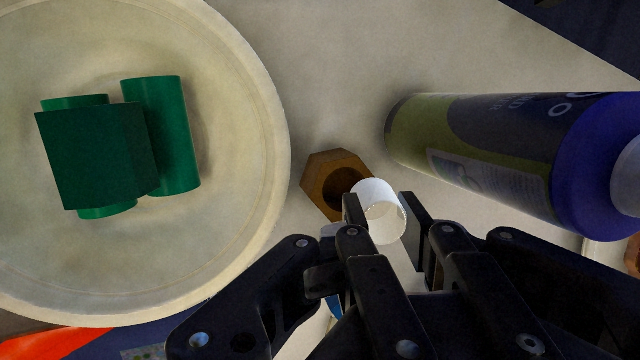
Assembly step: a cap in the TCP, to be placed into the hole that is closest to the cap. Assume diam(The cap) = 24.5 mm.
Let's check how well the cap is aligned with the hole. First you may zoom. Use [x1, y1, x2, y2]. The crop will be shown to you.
[290, 130, 460, 300]
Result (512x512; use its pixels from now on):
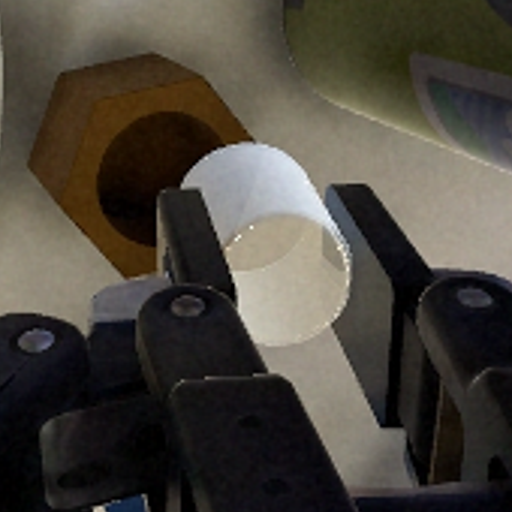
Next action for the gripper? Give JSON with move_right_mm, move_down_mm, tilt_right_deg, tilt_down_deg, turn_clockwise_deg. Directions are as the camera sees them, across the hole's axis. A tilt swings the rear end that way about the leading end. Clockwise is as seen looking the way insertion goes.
{"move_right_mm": -6.2, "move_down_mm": 0.9, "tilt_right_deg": 13, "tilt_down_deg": -2, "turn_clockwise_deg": 0}
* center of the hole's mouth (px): x=164, y=180
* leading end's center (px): x=244, y=210
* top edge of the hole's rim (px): x=165, y=111
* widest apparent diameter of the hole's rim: 141 px
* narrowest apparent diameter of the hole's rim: 128 px
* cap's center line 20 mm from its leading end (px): x=267, y=252
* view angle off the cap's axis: 22°
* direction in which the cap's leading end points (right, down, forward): [-0.04, -0.28, 0.96]
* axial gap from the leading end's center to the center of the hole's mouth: 25.2 mm
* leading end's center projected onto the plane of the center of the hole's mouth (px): x=194, y=173
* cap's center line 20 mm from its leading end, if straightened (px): x=294, y=246
